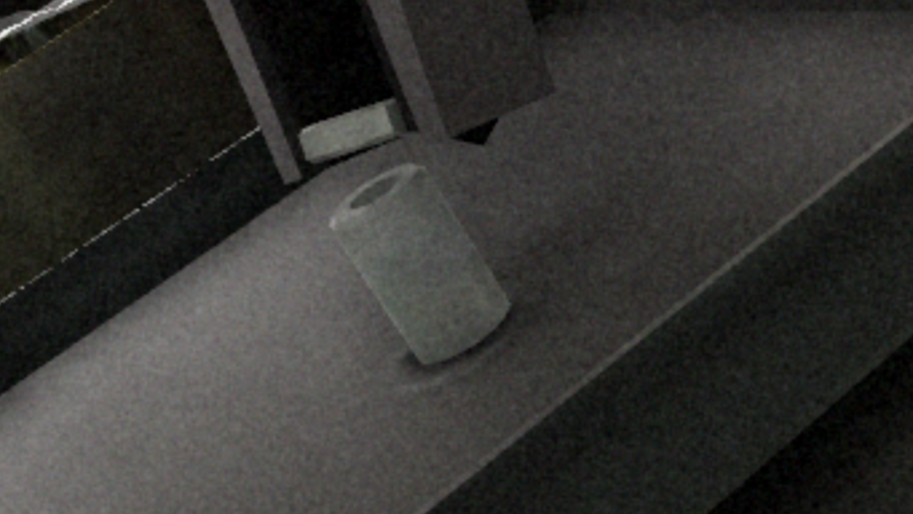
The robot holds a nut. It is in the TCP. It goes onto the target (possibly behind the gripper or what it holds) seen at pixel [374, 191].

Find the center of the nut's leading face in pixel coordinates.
(393,138)

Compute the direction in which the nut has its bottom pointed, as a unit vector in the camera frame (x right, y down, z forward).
[0.31, 0.95, 0.04]

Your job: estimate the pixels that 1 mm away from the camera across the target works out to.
2.6

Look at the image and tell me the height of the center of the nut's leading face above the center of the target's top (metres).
0.0031 m

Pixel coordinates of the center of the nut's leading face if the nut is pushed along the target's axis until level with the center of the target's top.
(410,164)

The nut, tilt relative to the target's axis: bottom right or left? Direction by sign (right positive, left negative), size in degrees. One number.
-14

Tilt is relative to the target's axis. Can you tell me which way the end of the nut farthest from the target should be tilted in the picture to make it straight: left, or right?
Left

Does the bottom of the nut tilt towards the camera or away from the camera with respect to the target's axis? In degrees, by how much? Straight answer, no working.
Towards, 14°

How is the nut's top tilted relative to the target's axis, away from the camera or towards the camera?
Away

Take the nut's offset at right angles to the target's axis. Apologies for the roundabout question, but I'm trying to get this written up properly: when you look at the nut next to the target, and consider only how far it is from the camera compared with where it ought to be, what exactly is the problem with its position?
It's too far from the camera

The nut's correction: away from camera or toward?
Toward the camera.
